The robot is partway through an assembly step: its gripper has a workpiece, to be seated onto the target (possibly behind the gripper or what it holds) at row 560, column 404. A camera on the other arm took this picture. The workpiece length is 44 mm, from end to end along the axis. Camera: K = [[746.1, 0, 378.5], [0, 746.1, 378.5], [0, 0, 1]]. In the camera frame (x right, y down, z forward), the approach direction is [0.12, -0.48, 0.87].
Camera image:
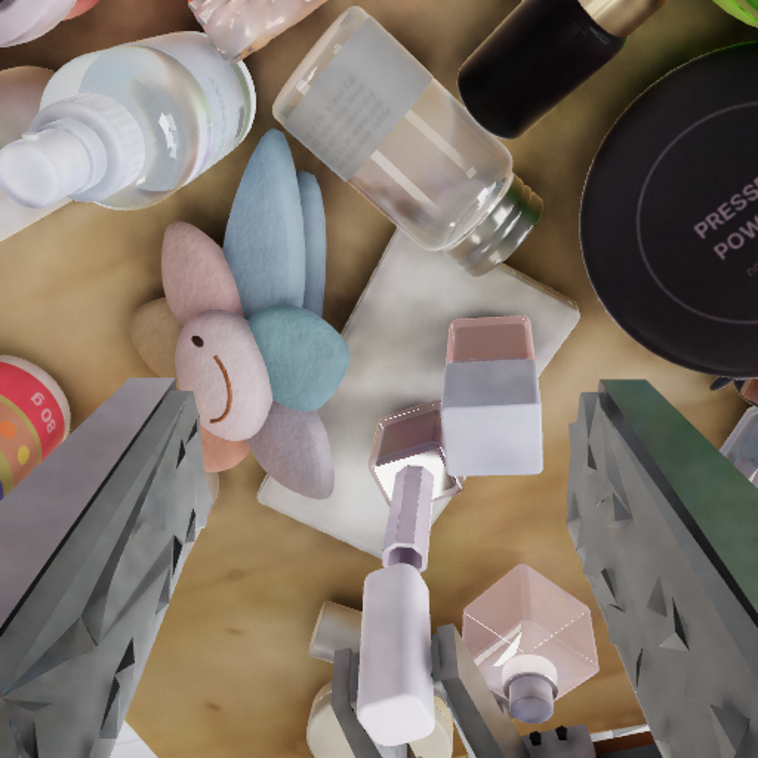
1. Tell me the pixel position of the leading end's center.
(396, 586)

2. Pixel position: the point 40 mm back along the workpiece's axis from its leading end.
(396, 709)

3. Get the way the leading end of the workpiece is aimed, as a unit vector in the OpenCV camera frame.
[0.02, -0.47, 0.88]

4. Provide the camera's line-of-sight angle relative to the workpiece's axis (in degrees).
44 degrees

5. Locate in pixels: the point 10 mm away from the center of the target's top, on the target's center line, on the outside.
(401, 584)

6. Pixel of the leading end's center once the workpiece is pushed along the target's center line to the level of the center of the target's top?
(401, 549)

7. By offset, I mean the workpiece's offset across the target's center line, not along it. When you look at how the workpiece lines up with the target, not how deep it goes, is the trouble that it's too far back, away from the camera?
No

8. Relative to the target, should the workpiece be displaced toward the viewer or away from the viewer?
Away from the viewer

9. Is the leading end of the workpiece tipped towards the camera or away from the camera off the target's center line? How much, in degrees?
away, 1 degree

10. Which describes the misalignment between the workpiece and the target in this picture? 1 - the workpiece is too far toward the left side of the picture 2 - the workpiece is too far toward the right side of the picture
1

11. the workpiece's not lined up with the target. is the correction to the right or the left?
to the right

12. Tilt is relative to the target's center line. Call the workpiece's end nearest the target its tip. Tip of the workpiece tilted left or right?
Left

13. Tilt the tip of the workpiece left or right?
Right
